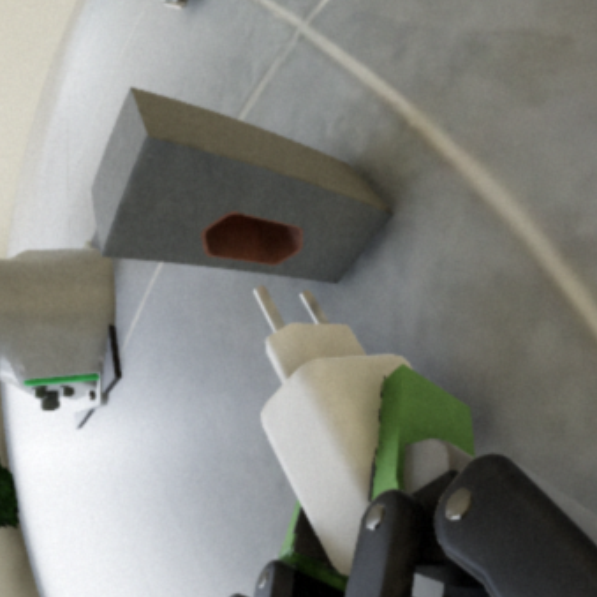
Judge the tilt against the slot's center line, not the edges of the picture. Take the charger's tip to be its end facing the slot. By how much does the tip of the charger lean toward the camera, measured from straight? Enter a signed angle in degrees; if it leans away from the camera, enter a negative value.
3°

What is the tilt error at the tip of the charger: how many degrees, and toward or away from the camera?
3° toward the camera

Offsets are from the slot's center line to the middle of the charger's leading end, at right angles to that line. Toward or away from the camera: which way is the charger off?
Away from the camera
